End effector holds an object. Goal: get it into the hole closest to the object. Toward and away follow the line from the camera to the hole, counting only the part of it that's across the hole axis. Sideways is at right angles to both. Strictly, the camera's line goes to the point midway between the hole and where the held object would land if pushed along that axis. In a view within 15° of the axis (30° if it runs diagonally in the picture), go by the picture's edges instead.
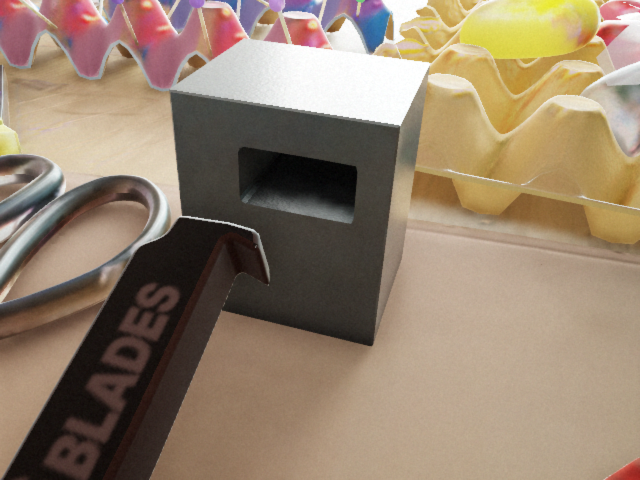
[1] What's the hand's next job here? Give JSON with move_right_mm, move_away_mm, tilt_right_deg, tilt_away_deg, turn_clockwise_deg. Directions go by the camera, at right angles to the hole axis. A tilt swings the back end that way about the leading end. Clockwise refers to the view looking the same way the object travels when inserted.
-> {"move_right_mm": 7.3, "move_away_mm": -6.4, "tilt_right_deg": -10, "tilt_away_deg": -11, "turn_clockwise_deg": 6}
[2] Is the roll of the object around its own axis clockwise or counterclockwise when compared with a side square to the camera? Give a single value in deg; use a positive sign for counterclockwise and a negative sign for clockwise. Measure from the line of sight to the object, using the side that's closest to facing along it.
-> +32
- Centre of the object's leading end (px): (217, 235)
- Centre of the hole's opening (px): (295, 185)
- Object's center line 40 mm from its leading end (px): (135, 404)
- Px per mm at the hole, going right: 4.2
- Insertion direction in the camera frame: [0.29, -0.53, 0.80]
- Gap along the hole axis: 24 mm
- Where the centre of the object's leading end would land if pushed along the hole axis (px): (258, 184)
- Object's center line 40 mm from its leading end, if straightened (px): (112, 365)
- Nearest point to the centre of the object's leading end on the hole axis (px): (259, 237)
